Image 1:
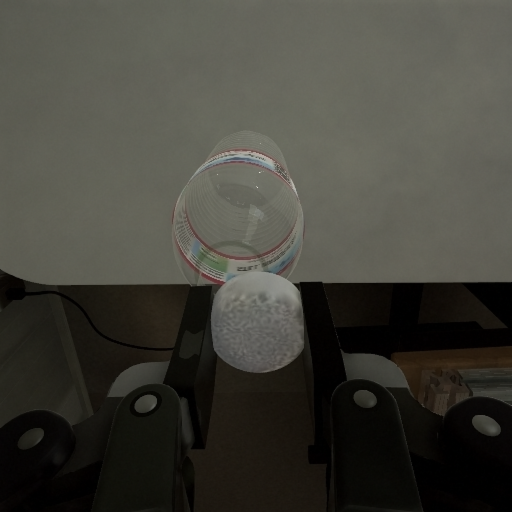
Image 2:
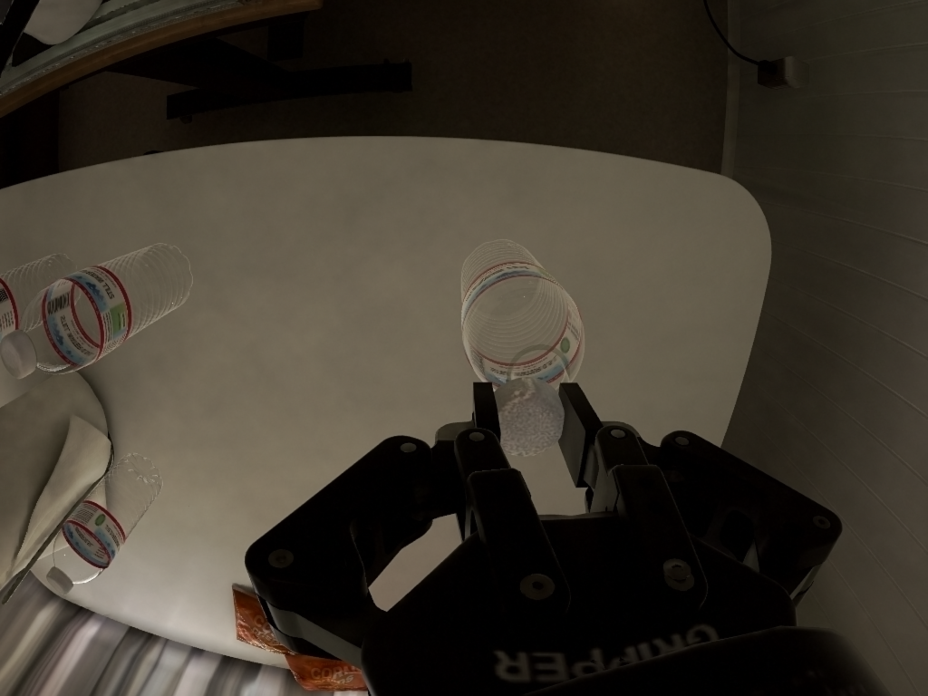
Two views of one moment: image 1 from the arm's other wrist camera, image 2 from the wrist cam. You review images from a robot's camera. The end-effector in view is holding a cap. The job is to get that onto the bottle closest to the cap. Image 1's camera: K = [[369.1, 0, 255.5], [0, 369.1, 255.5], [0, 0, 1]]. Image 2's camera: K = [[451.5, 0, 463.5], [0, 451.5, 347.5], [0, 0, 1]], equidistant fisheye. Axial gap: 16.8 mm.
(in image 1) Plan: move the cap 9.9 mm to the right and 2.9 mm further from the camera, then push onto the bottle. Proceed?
Not yet. That move goes the wrong way. Shift the cap 9.9 mm to the left and 2.9 mm further from the camera. Then guide it straight on.
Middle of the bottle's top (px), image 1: (229, 289)
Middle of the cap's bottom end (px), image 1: (258, 312)
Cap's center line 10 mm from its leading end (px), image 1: (258, 332)
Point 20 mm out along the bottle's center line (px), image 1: (224, 324)
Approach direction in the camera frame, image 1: [0.01, -0.43, 0.90]
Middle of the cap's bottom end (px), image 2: (523, 410)
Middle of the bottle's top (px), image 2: (543, 386)
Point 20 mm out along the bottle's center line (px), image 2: (552, 410)
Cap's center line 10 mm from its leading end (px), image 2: (527, 424)
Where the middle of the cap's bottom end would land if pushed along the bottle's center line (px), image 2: (518, 389)
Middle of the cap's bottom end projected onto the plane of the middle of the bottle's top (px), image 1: (258, 284)
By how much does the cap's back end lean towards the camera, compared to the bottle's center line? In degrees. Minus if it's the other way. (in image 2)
-1
